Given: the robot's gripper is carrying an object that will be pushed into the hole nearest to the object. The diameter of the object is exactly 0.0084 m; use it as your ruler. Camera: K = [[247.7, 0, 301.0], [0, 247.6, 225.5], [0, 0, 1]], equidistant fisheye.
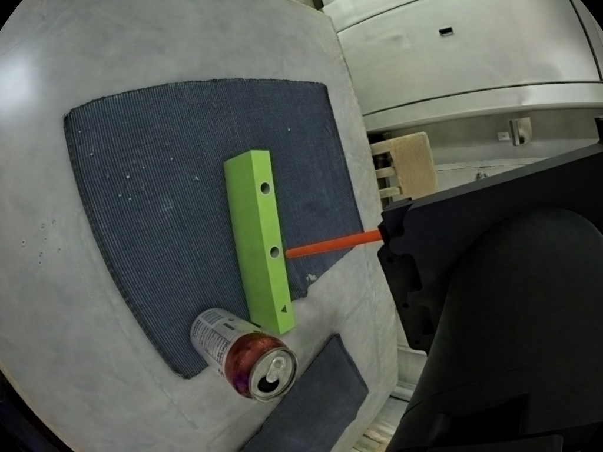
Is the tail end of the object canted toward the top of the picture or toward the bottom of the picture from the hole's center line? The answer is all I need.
Up
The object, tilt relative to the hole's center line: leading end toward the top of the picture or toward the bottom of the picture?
Down
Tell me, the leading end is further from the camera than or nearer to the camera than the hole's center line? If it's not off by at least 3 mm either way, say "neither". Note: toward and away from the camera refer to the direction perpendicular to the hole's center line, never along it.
neither
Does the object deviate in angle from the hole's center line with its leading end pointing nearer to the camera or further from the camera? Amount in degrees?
Further, 4.0 degrees
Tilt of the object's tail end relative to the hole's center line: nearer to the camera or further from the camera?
Nearer
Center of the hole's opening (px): (274, 252)
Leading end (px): (288, 254)
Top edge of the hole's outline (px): (275, 246)
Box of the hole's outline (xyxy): [270, 246, 279, 258]
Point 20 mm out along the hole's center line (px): (287, 253)
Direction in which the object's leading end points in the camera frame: [-0.68, 0.21, 0.71]
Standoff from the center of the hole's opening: 19.9 mm
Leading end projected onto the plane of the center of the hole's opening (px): (275, 252)
